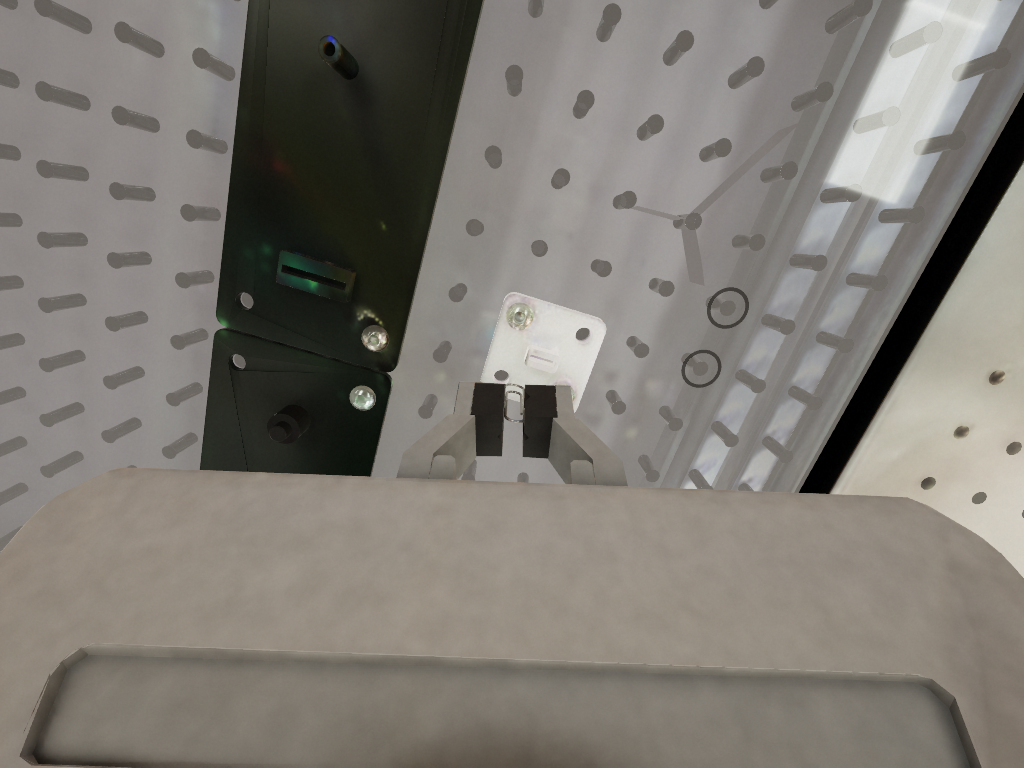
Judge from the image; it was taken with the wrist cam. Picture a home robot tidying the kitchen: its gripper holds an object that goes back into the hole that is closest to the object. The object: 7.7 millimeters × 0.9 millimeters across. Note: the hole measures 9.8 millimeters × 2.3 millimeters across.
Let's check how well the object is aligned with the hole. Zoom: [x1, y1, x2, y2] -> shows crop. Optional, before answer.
[470, 330, 590, 450]
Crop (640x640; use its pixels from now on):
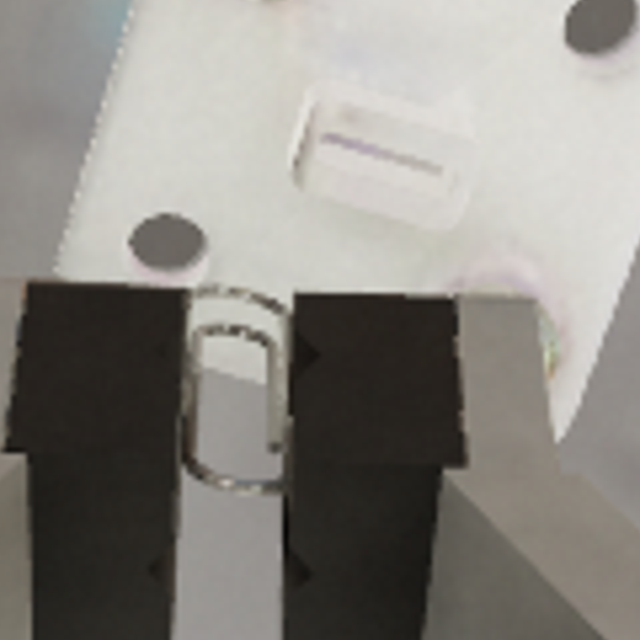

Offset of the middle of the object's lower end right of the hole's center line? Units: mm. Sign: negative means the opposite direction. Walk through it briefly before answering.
Leading end at (236, 291), hole at (385, 165)
Gap along the axis ≈ 4.9 mm
Pushed straight in, it lands at (236, 269)
Its miss has a component of 157.4 px left
Scale that way ≈ 14.35 px/mm
Offset = 157.4 / 14.35 = 11.0 mm
So: -11.0

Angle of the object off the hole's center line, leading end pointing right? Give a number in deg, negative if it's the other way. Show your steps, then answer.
Leading end at (236, 291)
30 mm back along its center line: (232, 456)
If it were straight, that would be at (233, 455)
The difference has a component of 1.7 px left
At about 17.54 px/mm, that's 1.7 / 17.54 = 0.1 mm
Its back end leans asin(0.1 / 30) = 0° that way
So: 0

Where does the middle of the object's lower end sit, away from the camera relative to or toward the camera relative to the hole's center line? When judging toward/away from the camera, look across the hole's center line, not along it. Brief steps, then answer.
Leading end at (236, 291), hole at (385, 165)
Gap along the axis ≈ 4.9 mm
Pushed straight in, it lands at (236, 269)
Its miss has a component of 90.3 px away from the camera
Scale that way ≈ 13.75 px/mm
Offset = 90.3 / 13.75 = 6.6 mm
So: Away

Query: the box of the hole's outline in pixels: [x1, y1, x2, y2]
[314, 130, 458, 200]

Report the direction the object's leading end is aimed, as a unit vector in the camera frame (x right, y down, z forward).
[0.01, -0.31, 0.95]

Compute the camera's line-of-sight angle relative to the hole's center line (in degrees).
16°

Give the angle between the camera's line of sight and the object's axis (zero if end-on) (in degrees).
18°
